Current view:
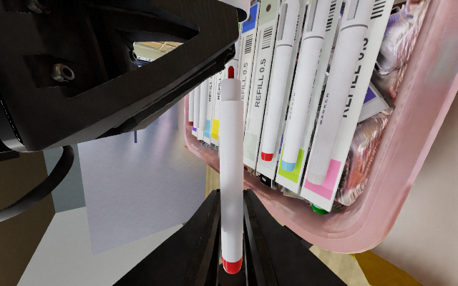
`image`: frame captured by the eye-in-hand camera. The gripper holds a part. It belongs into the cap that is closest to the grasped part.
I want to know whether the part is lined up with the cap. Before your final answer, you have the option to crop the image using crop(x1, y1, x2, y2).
crop(140, 0, 330, 190)
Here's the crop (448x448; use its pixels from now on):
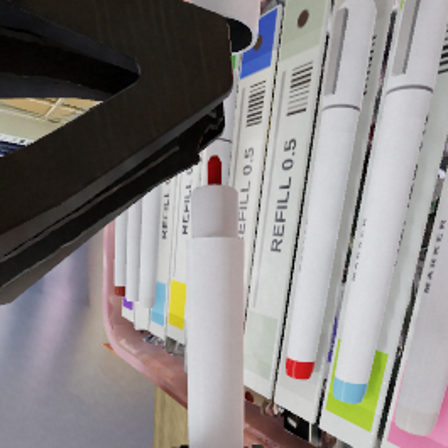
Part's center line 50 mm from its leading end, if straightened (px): [197, 376]
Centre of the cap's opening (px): [222, 36]
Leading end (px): [214, 155]
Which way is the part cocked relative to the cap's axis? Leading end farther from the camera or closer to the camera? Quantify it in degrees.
Farther, 2.8 degrees
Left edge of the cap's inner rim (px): [191, 33]
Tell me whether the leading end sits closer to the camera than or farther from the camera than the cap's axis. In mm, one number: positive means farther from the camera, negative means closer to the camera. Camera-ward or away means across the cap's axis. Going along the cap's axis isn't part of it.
6.1
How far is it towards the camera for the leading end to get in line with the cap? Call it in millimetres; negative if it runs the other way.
6.1
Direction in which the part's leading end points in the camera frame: [-0.01, -0.99, -0.15]
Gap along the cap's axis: 19.4 mm
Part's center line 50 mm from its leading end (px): [215, 380]
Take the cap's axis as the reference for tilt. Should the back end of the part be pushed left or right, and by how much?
Left, 4.9°
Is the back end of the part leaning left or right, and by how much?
Right, 4.9°
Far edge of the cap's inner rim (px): [221, 53]
